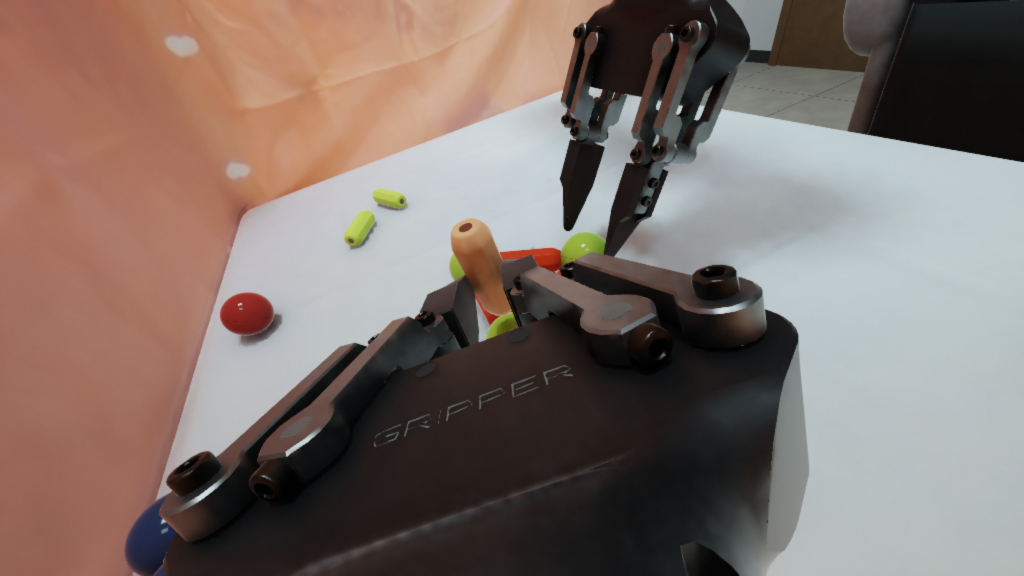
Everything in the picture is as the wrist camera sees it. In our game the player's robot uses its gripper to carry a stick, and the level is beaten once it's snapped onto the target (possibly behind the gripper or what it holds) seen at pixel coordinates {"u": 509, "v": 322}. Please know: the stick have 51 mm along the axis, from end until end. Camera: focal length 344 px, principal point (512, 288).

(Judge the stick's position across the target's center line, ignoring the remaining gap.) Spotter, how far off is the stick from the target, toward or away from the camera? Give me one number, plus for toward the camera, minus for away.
+2.7 mm
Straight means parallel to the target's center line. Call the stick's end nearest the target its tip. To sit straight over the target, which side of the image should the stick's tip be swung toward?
Left
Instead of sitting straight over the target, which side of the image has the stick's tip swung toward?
Right
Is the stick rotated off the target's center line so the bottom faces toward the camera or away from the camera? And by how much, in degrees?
Away, 1.5°
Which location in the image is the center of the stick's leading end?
(503, 306)
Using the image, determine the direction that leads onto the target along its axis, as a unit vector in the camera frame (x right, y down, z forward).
[0.20, 0.72, 0.66]
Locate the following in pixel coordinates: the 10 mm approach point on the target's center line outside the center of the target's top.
(505, 309)
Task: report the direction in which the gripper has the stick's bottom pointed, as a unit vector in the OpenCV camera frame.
[0.29, 0.67, 0.68]
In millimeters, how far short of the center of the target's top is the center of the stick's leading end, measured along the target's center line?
15.3 mm
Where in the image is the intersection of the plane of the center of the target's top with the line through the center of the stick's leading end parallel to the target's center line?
(509, 326)
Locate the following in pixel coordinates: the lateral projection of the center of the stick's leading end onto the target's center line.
(503, 302)
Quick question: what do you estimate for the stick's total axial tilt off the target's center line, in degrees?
5.7°
